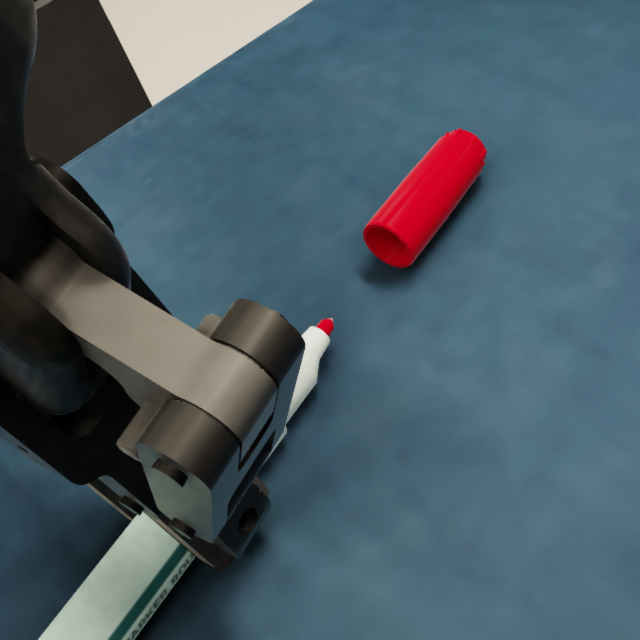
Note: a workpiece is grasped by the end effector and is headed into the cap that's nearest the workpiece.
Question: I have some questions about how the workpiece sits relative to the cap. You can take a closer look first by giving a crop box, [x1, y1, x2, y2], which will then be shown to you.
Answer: [250, 200, 420, 370]
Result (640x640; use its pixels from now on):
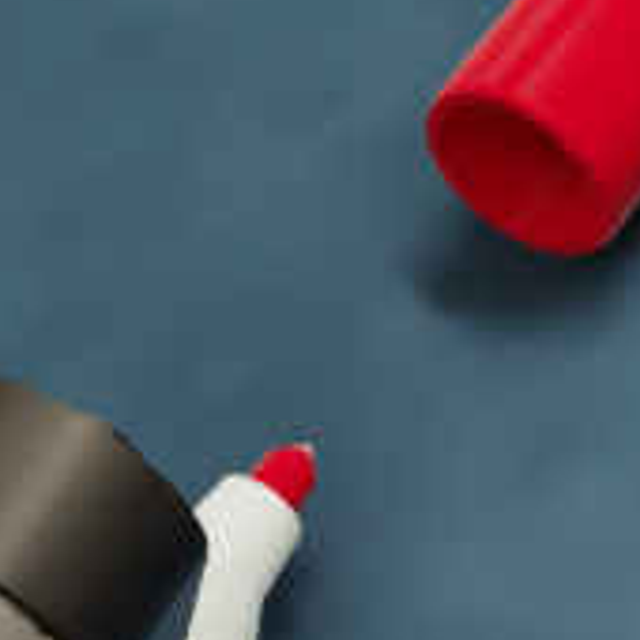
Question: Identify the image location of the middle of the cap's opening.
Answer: (517,174)
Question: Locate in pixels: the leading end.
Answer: (310,444)
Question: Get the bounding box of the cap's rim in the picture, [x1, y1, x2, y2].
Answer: [437, 102, 598, 245]
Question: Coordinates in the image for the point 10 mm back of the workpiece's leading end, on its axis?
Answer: (234,544)
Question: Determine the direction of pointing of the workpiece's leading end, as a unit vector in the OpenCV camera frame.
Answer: [0.55, -0.71, 0.45]
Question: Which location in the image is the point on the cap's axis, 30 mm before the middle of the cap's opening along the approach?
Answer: (291,457)
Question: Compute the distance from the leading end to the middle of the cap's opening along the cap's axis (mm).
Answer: 27.3
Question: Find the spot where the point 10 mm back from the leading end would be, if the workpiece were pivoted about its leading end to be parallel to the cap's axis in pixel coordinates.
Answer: (231,543)
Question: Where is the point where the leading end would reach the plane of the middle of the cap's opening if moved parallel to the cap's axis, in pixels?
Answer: (514,189)
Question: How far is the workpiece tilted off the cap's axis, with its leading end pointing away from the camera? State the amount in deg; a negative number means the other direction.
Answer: 2
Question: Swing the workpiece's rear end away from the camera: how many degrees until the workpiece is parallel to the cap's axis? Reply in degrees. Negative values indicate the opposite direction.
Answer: 2
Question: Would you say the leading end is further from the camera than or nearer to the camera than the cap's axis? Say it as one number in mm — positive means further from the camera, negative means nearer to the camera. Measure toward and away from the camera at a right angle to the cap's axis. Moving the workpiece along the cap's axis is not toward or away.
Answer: 2.0
